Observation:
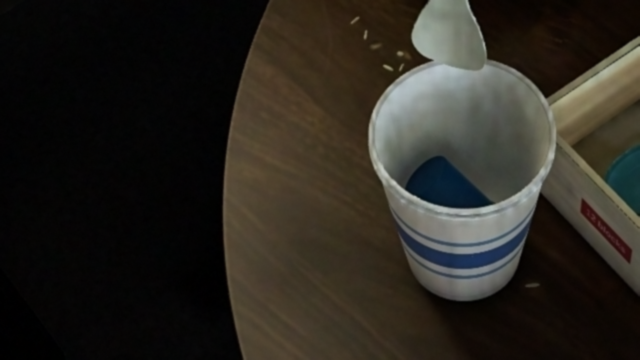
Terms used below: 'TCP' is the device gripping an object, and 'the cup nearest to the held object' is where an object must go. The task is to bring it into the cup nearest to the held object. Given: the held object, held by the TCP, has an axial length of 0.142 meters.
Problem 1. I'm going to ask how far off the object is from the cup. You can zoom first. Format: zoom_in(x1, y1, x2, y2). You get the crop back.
zoom_in(300, 0, 620, 320)
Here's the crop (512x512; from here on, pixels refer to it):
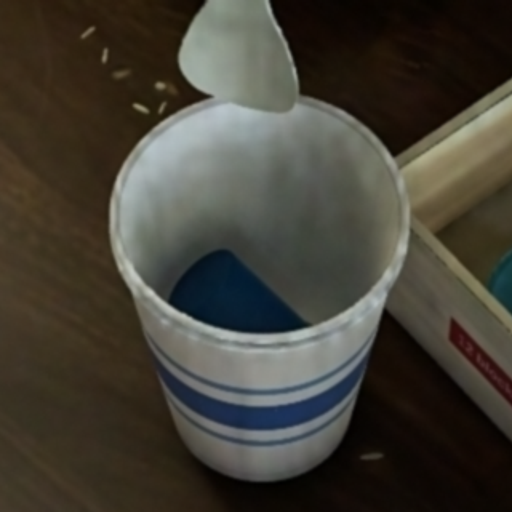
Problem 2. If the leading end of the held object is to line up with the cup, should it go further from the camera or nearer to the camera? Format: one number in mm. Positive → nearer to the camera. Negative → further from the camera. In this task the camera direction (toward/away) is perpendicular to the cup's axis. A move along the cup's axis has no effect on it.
-2.9
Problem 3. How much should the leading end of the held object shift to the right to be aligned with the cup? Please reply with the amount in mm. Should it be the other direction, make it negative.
3.1
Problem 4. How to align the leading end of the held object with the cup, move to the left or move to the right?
Right
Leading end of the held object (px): (245, 105)
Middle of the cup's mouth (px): (258, 212)
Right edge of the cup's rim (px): (401, 209)
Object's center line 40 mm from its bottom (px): (242, 16)
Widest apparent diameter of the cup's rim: 282 px
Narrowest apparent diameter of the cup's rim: 235 px
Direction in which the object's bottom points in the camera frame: [0.09, 0.52, 0.85]
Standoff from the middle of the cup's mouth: 59.0 mm
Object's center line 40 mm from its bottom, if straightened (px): (243, 17)
